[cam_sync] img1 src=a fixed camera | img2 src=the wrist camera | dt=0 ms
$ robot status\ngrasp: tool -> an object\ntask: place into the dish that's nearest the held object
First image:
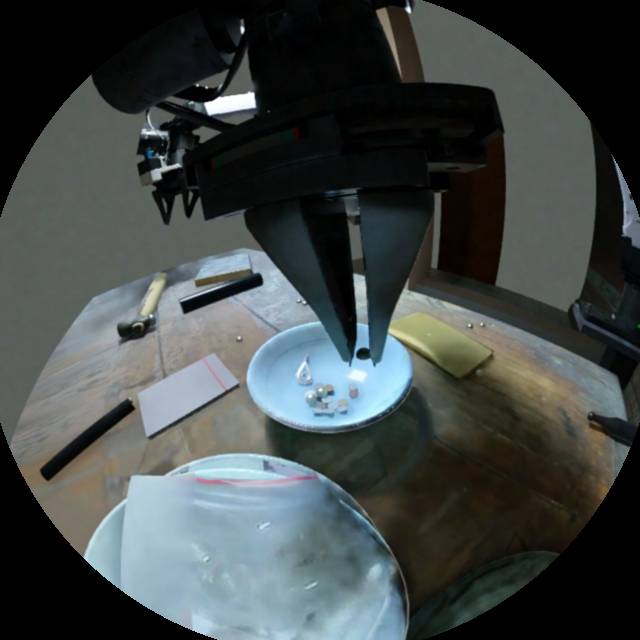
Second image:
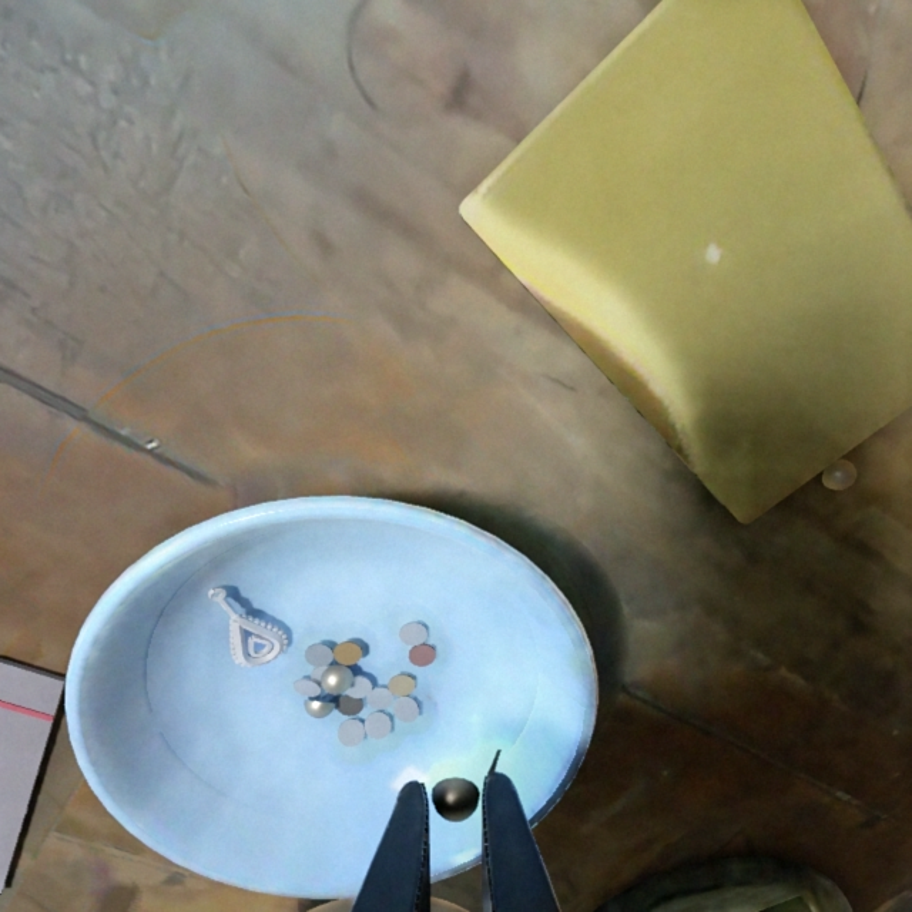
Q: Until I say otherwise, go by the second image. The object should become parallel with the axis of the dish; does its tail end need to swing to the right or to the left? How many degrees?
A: right, 5°
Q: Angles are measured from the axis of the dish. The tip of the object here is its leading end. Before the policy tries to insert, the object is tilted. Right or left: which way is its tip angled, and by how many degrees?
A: Right, 5 degrees
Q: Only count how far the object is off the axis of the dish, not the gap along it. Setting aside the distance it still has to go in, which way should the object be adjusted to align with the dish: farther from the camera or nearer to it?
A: Nearer
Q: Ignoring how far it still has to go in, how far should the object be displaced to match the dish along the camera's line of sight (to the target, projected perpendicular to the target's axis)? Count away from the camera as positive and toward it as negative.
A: -3.2 mm
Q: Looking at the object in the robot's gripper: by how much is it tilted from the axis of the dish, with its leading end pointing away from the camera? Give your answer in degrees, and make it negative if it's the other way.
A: -2
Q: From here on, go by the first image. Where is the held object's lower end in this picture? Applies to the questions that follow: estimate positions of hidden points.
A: (363, 355)
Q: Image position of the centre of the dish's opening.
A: (329, 360)
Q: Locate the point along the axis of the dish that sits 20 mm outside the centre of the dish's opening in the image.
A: (328, 329)
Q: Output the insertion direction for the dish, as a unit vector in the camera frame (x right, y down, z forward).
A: [0.06, 0.88, 0.47]
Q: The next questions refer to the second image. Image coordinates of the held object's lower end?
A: (455, 793)
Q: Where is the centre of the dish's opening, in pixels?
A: (344, 735)
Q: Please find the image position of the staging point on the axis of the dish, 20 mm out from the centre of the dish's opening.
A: (329, 854)
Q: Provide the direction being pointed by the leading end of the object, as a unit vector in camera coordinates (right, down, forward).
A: [0.01, -0.40, 0.92]
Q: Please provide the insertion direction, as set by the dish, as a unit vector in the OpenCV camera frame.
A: [-0.08, -0.37, 0.93]
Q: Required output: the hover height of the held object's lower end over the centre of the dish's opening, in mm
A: 9.4 mm
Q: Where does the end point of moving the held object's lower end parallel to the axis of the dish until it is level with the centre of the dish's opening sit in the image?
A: (451, 744)
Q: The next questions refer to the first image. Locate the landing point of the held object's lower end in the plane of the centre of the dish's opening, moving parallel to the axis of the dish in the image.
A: (363, 369)
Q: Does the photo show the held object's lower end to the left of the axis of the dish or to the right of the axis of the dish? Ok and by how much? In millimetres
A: right, 17.6 mm
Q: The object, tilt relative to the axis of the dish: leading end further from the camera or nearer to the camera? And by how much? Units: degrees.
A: further, 1°
